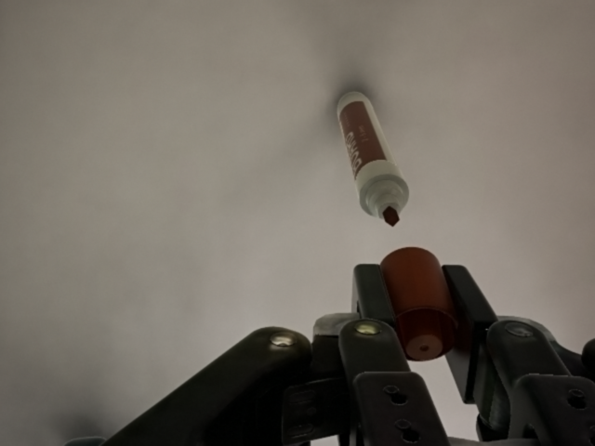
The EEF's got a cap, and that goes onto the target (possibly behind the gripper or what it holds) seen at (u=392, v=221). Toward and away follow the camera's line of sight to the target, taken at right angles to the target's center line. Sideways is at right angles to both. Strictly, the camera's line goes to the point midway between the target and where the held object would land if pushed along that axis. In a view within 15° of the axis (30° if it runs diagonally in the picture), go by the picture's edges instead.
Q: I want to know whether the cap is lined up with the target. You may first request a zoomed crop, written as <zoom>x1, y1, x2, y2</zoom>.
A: <zoom>290, 190, 490, 390</zoom>
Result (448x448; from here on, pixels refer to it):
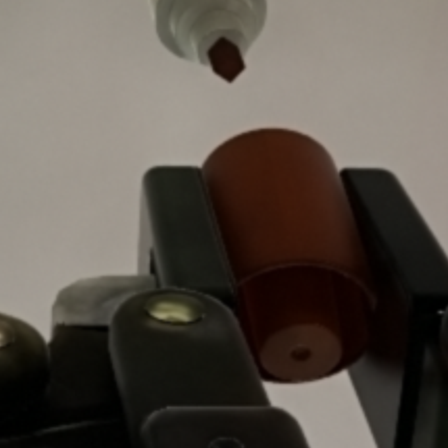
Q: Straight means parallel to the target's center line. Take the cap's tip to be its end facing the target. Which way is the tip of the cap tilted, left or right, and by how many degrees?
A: Right, 5 degrees
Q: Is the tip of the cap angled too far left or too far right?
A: Too far right
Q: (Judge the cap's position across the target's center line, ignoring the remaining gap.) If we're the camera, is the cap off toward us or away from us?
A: away from us
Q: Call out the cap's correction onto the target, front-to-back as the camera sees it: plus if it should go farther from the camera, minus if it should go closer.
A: -2 mm
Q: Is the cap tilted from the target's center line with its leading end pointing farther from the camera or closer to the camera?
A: Closer
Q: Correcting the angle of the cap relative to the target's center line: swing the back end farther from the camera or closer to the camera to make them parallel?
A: Closer
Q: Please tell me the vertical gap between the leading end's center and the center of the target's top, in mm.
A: 26 mm
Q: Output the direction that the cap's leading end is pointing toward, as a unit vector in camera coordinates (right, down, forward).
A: [0.03, -0.55, 0.83]
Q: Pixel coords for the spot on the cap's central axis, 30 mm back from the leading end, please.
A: [300, 351]
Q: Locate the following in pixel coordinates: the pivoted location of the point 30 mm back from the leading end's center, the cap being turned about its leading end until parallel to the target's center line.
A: [320, 340]
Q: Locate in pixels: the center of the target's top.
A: [229, 70]
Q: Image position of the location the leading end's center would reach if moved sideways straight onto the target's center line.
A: [265, 173]
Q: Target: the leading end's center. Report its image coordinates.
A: [266, 183]
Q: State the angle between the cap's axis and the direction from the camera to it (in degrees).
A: 39°
